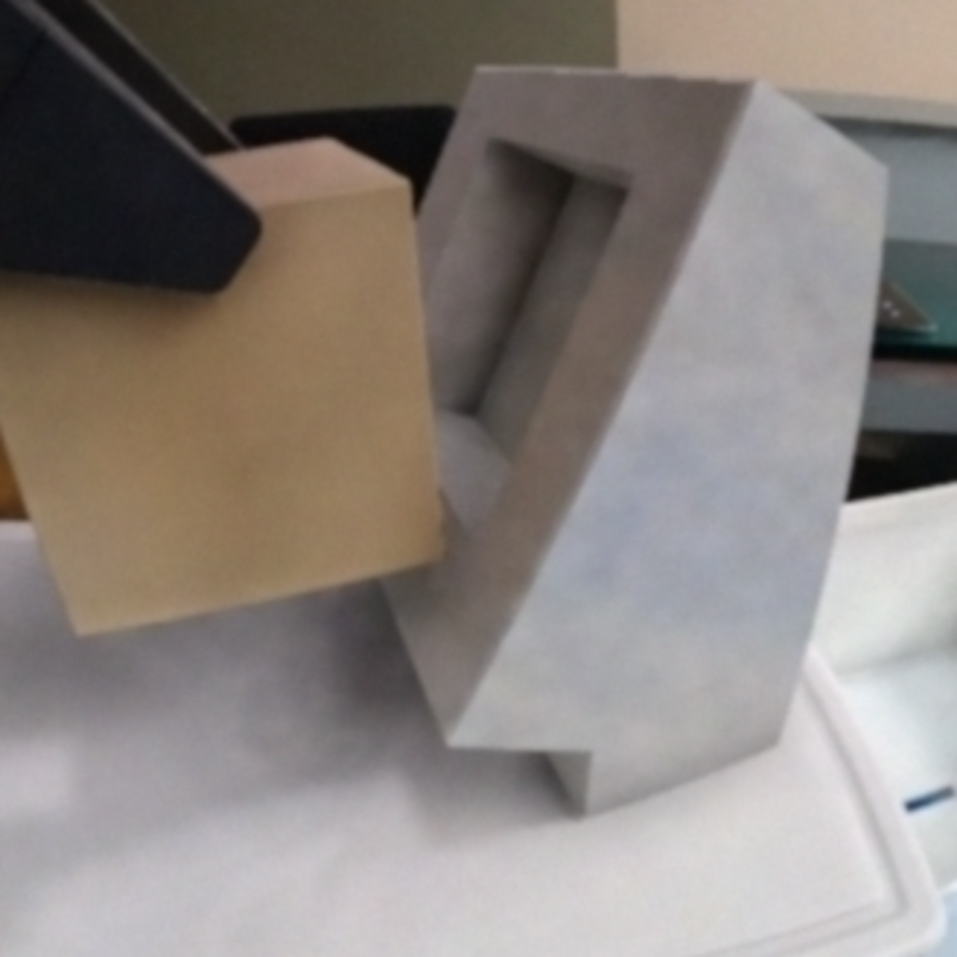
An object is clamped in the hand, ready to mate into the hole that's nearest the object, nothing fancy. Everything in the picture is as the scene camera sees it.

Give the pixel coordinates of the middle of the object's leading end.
x=380, y=324

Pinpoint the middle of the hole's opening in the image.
x=484, y=308

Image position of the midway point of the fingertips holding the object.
x=236, y=213

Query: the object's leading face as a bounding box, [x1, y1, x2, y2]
[330, 137, 446, 560]

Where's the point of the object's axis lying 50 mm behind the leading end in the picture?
x=91, y=379

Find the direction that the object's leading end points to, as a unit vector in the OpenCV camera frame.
[0.95, -0.19, 0.24]

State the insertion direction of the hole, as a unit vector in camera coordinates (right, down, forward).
[0.89, 0.27, 0.36]

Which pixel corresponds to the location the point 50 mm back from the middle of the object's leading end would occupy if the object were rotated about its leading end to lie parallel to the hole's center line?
x=95, y=236

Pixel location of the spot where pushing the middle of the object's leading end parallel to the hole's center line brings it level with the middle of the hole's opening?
x=467, y=351

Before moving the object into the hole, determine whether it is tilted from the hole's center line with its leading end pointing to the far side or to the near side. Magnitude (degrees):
near side, 5 degrees

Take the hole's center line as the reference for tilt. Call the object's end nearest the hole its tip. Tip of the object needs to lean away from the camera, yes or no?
Yes

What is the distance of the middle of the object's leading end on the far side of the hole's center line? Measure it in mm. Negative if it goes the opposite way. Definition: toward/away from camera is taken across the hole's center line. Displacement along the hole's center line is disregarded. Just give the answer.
2

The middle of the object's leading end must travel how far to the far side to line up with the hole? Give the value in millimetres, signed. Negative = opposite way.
-2

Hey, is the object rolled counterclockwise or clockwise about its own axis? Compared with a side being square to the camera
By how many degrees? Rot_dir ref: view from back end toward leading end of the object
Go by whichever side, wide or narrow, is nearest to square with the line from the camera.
clockwise, 20 degrees

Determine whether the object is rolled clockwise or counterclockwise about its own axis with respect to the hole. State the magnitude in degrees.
clockwise, 1 degree

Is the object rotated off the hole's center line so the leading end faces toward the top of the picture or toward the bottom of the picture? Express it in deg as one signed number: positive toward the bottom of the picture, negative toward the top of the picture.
-27

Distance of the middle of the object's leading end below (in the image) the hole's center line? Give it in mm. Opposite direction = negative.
8

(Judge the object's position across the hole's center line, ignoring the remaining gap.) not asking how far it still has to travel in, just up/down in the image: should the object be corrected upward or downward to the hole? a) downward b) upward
b
